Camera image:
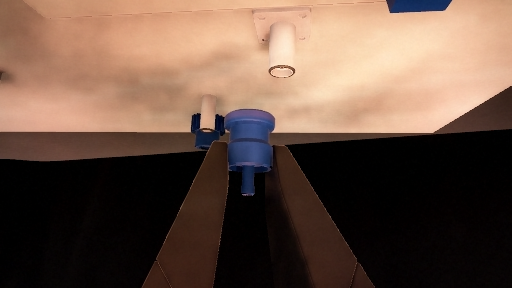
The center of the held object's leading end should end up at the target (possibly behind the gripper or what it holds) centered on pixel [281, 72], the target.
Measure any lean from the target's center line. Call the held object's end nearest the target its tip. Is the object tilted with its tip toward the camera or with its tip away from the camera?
It's tilted 3° with its tip away from the camera.
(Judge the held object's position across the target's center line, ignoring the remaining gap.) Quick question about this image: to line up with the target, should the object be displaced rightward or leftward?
It should be displaced rightward.
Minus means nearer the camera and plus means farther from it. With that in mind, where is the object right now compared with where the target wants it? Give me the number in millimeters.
-5.6 mm
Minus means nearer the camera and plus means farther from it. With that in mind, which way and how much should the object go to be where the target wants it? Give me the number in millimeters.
+5.6 mm
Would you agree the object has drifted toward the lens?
Yes
